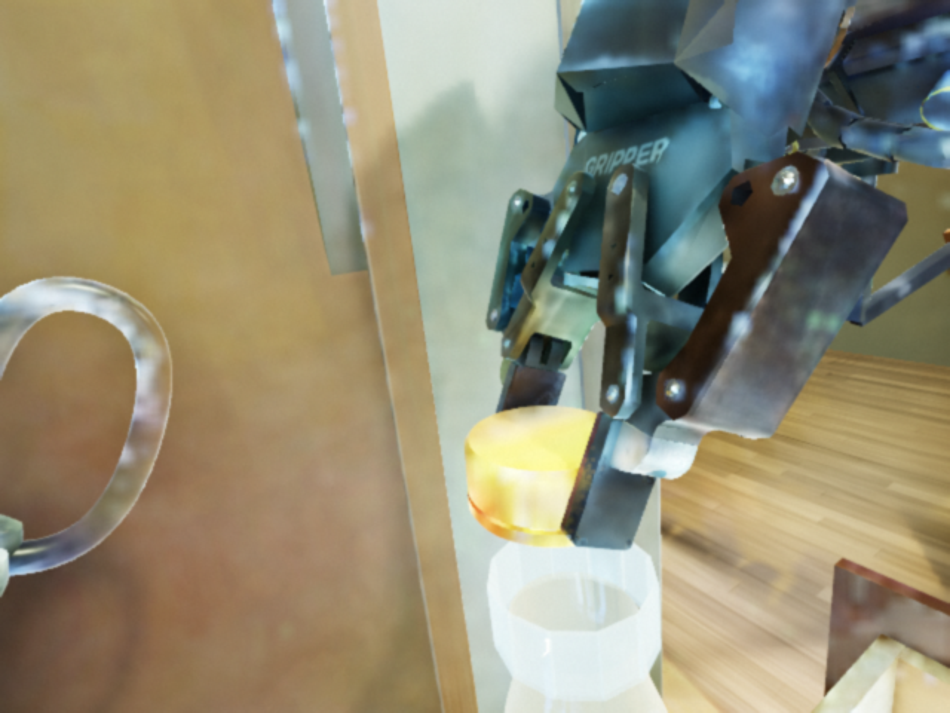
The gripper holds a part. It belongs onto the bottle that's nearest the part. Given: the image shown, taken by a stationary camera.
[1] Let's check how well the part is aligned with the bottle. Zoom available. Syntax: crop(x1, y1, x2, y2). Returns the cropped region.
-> crop(400, 400, 700, 700)
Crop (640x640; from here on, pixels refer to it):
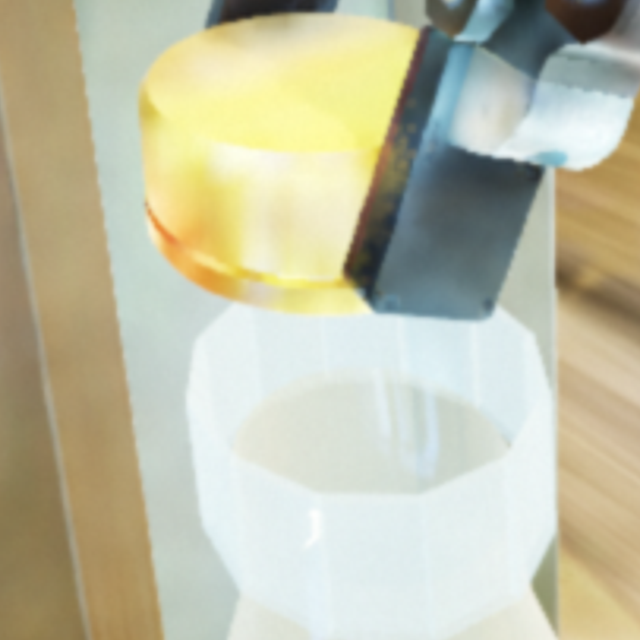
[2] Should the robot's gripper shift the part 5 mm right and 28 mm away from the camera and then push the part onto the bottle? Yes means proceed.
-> No. That move goes the wrong way. Shift the part 5 mm right and 28 mm towards the camera. Then slide it straight on.
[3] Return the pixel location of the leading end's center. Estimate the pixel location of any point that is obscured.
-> (314, 214)
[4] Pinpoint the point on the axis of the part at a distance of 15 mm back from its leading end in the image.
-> (310, 126)
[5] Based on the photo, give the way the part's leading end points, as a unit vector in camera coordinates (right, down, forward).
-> [0.08, 0.96, 0.26]
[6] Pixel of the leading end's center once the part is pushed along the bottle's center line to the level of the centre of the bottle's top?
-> (317, 248)
